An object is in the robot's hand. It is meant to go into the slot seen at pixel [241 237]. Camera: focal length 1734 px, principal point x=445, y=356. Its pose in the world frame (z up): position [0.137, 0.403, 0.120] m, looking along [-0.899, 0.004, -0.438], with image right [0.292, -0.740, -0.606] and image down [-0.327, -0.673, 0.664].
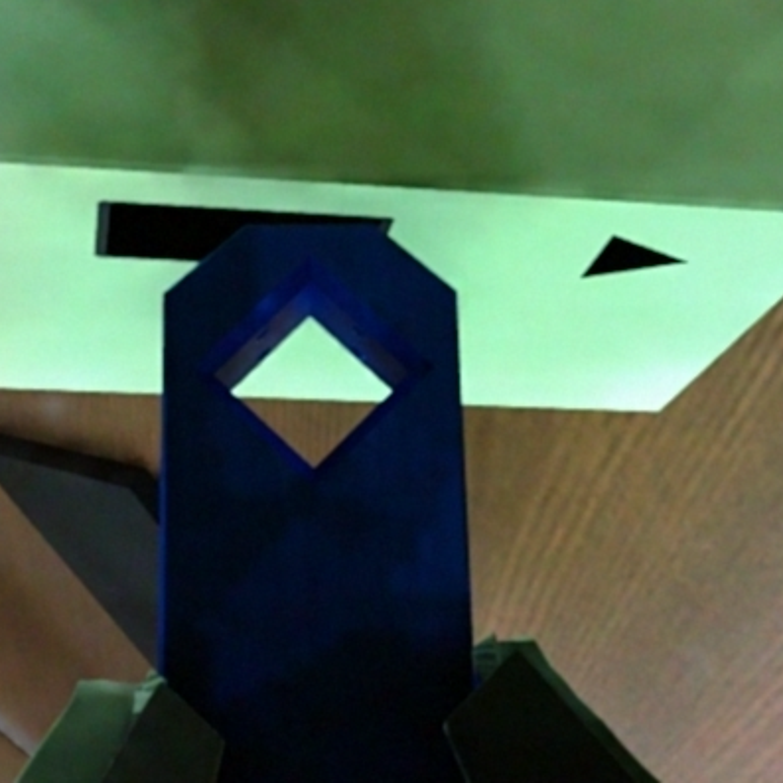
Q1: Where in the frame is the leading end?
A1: x=309, y=247
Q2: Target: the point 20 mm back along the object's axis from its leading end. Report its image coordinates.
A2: x=314, y=554
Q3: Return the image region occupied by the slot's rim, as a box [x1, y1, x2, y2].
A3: [105, 202, 383, 268]
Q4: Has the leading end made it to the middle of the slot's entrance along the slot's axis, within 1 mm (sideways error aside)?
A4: No
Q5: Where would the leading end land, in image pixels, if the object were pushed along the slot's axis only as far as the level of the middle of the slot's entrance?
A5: x=308, y=169
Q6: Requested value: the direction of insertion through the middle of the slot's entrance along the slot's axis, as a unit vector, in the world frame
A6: [0.00, 0.66, -0.75]
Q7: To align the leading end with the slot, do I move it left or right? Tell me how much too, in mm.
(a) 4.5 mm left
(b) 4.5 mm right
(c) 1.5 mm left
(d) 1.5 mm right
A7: a
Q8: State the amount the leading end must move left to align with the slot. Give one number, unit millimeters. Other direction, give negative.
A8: 4.5
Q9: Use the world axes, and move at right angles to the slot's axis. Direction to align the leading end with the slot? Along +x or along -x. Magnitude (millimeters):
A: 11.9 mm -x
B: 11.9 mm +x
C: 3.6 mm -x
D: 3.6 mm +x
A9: A
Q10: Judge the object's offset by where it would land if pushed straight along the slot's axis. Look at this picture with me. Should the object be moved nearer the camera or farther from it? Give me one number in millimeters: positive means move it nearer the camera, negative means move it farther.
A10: -11.2 mm
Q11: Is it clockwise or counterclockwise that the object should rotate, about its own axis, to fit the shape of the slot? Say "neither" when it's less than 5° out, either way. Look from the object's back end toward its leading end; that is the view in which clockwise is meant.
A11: Clockwise
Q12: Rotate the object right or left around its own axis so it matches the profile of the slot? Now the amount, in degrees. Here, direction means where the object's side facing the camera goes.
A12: Right, 8°
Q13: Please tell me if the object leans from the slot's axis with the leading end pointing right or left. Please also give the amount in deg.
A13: Left, 1°
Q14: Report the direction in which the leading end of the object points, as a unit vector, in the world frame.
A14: [0.02, 0.67, -0.74]
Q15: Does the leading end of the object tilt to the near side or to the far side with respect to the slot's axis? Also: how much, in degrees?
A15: Near side, 1°
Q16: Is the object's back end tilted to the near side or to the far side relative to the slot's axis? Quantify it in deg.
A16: Far side, 1°
